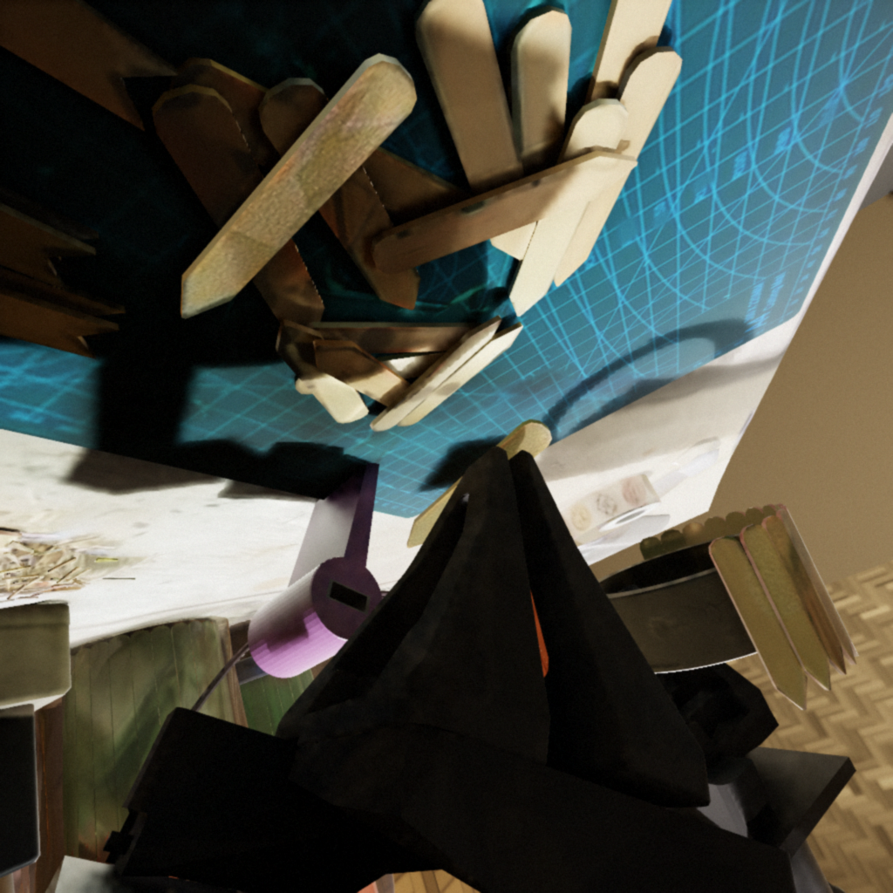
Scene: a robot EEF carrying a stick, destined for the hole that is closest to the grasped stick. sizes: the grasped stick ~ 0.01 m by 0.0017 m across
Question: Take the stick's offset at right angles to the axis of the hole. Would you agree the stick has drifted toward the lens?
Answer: No
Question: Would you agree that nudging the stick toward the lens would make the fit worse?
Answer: No
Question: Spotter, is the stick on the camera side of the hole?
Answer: No
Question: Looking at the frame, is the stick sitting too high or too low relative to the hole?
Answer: Too high
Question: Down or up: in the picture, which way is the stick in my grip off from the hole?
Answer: up
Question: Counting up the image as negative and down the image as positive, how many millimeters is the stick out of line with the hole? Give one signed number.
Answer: -3.6 mm
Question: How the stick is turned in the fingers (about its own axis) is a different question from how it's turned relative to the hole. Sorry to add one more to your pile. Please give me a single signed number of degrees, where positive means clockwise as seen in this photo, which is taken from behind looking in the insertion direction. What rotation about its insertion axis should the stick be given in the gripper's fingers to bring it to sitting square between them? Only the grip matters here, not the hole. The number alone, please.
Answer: 5
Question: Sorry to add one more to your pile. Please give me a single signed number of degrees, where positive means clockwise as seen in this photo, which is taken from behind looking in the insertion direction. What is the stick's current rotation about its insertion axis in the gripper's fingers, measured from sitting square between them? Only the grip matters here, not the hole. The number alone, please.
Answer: -5
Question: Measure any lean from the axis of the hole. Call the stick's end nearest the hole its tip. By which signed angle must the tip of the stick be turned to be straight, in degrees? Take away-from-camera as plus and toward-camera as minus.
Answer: +8°
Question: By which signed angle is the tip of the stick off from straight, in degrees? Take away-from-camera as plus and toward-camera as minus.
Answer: -8°
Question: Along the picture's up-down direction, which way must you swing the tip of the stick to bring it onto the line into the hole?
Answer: Upward
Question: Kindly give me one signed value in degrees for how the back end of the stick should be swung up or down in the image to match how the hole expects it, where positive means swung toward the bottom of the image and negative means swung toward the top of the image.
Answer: +7°
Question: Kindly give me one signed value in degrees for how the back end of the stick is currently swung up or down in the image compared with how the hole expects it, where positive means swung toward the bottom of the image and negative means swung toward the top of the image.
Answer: -7°
